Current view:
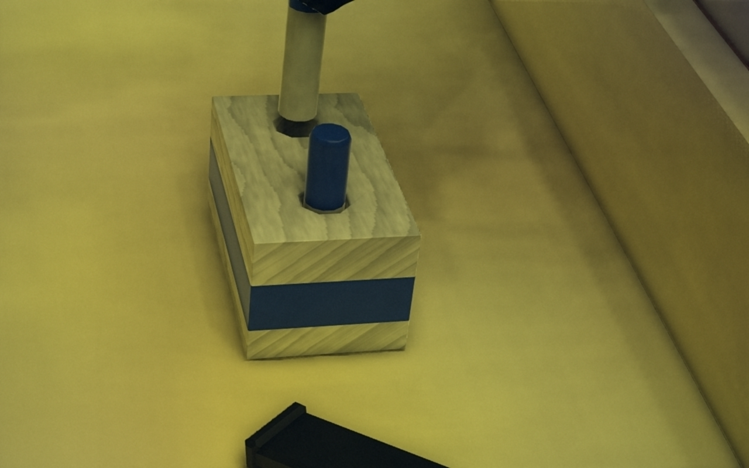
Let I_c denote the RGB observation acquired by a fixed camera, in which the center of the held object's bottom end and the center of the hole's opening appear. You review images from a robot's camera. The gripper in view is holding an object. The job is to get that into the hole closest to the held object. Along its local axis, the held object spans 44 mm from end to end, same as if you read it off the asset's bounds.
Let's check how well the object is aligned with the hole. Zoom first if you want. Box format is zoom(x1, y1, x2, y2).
zoom(150, 0, 370, 220)
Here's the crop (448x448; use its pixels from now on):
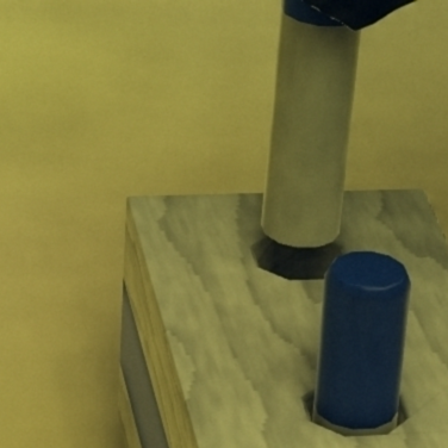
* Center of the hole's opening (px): (300, 254)
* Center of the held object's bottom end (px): (299, 231)
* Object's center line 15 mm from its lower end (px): (311, 111)
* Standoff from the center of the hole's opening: 2.9 mm
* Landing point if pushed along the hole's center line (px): (298, 253)
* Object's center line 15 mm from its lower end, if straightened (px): (309, 114)
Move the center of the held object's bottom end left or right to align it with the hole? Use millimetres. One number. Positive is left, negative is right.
-0.3
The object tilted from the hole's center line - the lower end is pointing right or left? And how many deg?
1° left
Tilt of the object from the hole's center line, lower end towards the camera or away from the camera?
Towards
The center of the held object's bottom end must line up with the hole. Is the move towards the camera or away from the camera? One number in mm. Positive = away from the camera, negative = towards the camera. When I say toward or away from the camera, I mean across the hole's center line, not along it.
-0.3
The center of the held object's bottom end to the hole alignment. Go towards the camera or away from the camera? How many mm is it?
0.3 mm towards
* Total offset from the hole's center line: 0.4 mm
